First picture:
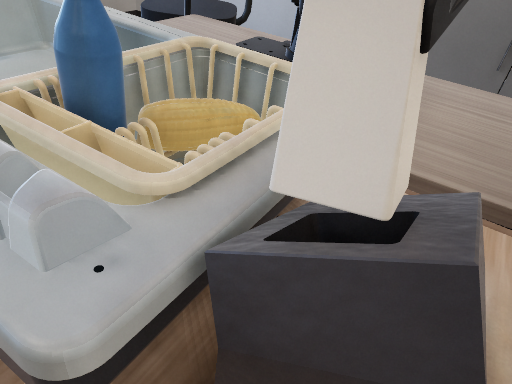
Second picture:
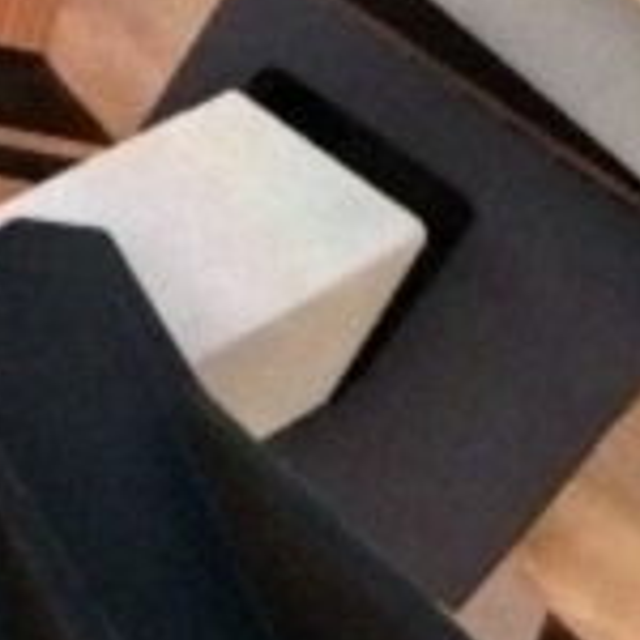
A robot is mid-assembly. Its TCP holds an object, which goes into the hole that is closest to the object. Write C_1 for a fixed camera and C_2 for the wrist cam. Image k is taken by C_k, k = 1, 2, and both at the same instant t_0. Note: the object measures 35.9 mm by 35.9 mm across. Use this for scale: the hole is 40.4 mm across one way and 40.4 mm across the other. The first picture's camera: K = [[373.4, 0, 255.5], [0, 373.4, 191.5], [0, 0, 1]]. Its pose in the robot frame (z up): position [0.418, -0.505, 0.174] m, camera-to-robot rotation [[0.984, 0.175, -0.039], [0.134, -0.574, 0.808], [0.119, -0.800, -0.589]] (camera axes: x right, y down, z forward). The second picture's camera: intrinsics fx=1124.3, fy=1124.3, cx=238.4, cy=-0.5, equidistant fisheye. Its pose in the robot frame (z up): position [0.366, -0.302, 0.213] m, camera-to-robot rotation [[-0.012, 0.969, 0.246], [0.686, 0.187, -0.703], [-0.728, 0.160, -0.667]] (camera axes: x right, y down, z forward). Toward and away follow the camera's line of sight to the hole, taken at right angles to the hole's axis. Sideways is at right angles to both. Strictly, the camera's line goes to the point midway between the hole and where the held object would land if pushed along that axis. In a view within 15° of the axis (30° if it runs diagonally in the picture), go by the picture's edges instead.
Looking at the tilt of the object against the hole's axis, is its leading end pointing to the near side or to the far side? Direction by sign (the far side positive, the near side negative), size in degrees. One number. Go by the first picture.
+14
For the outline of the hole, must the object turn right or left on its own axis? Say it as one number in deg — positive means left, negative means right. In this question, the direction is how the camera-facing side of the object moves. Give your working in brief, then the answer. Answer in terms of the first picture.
Across its leading end, its midline runs from [290, 177] to [399, 204]
Matched to the hole, that would run from [290, 176] to [399, 205]
So it's rolled about 2° right
=> +2
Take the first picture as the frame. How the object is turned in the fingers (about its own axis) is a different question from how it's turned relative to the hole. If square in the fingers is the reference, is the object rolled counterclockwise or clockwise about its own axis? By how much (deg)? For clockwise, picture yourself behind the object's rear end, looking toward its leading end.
counterclockwise, 3°
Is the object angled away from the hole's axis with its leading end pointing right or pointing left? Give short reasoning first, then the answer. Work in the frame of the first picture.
Leading end at [341, 189]
50 mm back along its center line: [371, 17]
If it were straight, that would be at [325, 27]
The difference has a component of 44.7 px right
At about 3.65 px/mm, that's 44.7 / 3.65 = 12.2 mm
Its rear end leans asin(12.2 / 50) = 14° that way, so its leading end points left
=> left
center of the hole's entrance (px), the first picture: [344, 225]
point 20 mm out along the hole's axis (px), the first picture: [338, 163]
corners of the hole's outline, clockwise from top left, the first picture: [259, 240], [311, 213], [420, 211], [398, 244]
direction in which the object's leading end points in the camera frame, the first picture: [-0.07, 0.92, 0.39]
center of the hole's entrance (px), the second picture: [300, 238]
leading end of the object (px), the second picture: [279, 249]
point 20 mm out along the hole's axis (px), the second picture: [265, 258]
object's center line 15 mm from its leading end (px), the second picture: [220, 283]
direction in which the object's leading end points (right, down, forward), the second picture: [0.55, -0.12, 0.82]
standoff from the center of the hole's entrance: 11.6 mm
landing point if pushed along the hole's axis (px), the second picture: [298, 238]
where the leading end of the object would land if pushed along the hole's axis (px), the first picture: [345, 225]
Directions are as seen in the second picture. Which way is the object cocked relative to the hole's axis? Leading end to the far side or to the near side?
near side
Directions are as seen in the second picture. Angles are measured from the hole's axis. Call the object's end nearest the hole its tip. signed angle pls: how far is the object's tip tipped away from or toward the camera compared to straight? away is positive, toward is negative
-20°
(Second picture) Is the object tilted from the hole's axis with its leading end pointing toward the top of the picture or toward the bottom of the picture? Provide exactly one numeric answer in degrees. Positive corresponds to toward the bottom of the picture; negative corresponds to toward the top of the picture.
0
